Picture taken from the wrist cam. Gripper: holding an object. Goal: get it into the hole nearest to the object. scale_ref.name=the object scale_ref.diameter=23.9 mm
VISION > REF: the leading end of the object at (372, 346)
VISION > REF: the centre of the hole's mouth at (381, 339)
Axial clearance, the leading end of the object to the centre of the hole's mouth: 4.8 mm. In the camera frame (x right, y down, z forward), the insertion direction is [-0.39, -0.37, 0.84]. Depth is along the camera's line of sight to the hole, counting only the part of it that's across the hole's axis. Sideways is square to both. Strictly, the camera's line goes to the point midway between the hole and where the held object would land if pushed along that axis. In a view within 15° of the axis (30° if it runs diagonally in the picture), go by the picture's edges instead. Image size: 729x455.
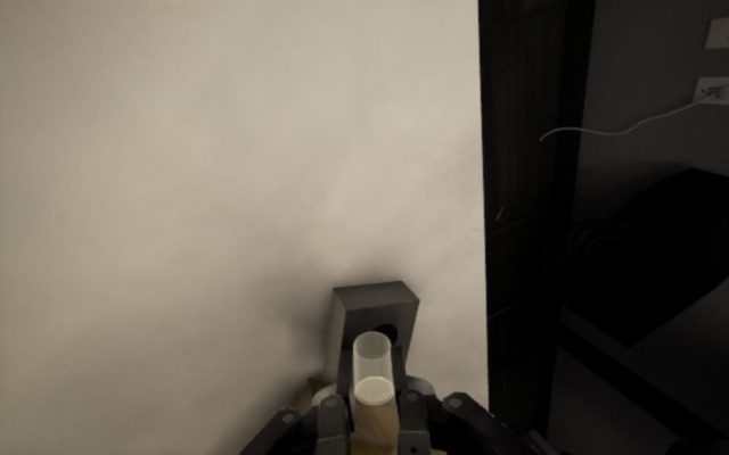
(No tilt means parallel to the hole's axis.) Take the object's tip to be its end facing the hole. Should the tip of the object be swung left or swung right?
It should be swung left.
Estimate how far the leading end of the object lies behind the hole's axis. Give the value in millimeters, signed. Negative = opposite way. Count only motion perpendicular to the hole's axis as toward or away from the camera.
-5
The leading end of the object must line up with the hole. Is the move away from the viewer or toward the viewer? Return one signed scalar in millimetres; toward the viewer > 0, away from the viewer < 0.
-5
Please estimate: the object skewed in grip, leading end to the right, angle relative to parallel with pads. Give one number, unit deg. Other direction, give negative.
0
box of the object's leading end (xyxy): [353, 331, 391, 360]
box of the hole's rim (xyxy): [364, 323, 398, 354]
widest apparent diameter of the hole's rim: 38 px
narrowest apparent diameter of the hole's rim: 26 px
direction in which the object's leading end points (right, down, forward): [-0.01, -0.41, 0.91]
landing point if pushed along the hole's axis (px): (369, 341)
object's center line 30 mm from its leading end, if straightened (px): (394, 383)
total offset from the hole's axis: 9 mm
